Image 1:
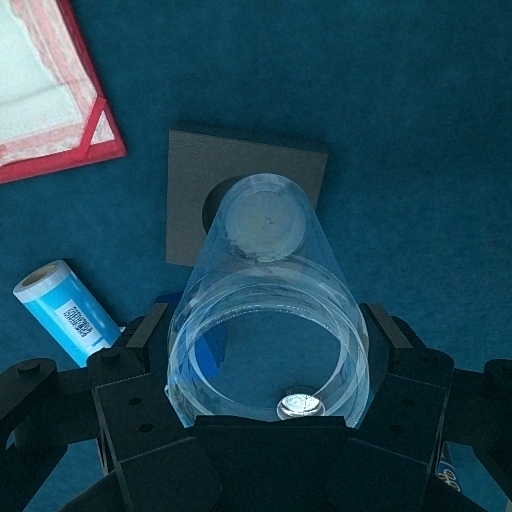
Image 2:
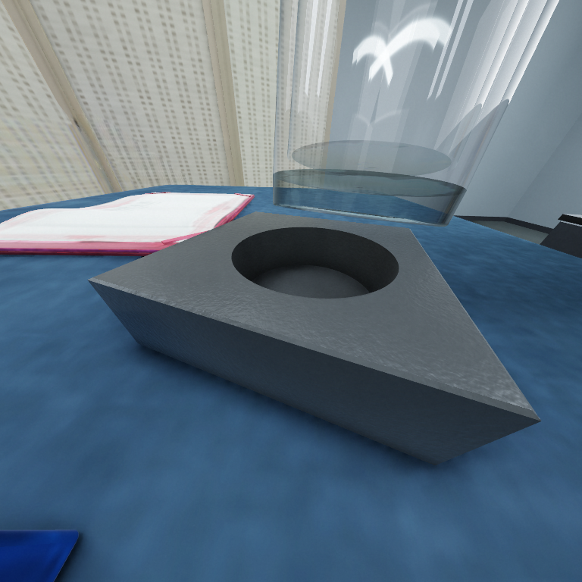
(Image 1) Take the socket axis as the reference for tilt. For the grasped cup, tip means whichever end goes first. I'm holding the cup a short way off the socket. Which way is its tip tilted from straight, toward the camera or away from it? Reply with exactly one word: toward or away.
away

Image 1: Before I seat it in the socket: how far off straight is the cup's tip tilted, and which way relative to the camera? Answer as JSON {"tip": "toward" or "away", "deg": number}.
{"tip": "away", "deg": 10}

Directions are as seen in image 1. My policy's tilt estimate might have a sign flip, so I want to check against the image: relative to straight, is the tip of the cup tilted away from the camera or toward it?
The tip is tilted away from the camera.

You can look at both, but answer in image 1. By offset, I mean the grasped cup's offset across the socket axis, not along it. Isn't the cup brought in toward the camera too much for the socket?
Yes

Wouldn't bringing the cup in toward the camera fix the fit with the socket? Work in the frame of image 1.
No

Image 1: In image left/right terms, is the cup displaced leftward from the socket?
No

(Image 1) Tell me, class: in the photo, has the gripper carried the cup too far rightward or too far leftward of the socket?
It has carried it too far rightward.

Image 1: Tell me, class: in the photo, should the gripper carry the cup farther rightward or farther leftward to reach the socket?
It should carry it farther leftward.

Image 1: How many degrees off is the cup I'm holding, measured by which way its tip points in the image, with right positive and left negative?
-2°

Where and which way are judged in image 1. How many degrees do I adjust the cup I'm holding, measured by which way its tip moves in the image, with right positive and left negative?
2°
